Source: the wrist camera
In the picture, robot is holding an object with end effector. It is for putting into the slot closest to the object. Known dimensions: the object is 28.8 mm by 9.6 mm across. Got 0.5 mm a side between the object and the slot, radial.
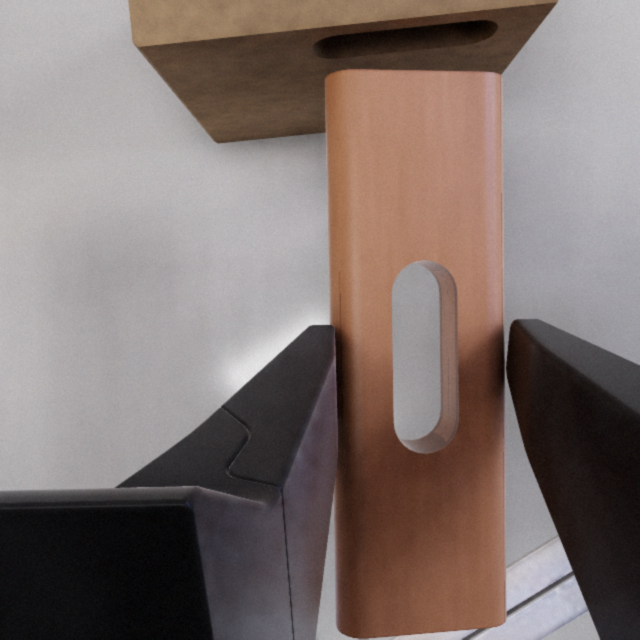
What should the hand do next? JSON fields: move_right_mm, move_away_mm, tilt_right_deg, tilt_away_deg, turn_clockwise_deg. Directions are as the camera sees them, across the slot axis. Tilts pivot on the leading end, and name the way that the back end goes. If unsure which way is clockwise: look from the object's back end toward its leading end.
{"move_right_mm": -1.0, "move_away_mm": 0.2, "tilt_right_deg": 4, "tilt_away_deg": 0, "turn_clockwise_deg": -8}
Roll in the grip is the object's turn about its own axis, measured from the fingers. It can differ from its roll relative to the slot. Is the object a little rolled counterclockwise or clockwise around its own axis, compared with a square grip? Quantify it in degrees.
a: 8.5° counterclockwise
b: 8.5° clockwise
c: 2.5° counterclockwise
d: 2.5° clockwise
b
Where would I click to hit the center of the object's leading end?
(413, 79)
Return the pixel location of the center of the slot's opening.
(403, 40)
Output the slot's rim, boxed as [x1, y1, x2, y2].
[312, 20, 497, 58]
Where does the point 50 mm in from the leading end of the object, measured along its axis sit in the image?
(417, 387)
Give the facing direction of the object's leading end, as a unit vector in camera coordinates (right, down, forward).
[-0.02, -1.00, -0.05]
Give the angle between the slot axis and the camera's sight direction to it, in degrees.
70.9°
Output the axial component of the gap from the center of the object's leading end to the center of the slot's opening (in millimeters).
6.5 mm
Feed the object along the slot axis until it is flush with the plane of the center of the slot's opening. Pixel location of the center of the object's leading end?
(410, 39)
